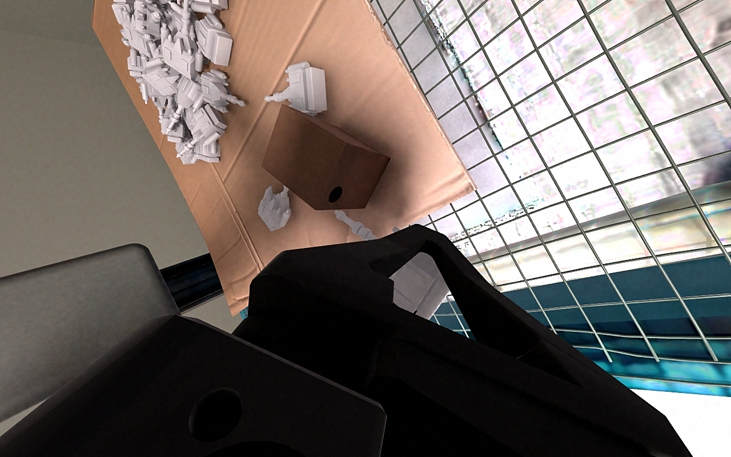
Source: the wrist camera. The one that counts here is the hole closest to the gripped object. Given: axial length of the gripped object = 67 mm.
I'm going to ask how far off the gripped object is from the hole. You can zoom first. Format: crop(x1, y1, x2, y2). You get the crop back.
crop(290, 160, 390, 260)
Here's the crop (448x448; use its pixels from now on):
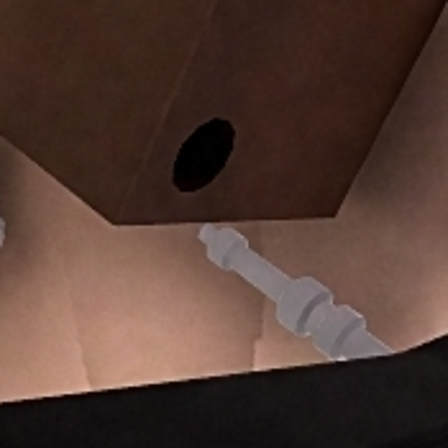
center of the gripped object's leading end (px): [205, 231]
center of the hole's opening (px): [204, 156]
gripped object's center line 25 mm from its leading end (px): [365, 352]
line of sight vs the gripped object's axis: 59°
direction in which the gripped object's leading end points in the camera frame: [-0.74, -0.54, 0.40]
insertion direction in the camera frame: [-0.74, -0.56, 0.38]
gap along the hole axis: 6 mm
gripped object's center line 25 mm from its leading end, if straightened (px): [365, 355]
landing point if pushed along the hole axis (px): [167, 203]
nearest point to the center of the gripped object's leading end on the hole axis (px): [242, 183]

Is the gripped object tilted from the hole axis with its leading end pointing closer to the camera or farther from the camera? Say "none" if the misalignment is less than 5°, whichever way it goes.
none

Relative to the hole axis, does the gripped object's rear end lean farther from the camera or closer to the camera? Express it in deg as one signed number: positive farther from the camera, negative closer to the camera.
-1

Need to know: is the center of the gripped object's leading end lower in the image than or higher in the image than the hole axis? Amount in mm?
lower, 7 mm

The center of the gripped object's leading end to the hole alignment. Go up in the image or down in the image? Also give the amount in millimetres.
up, 7 mm
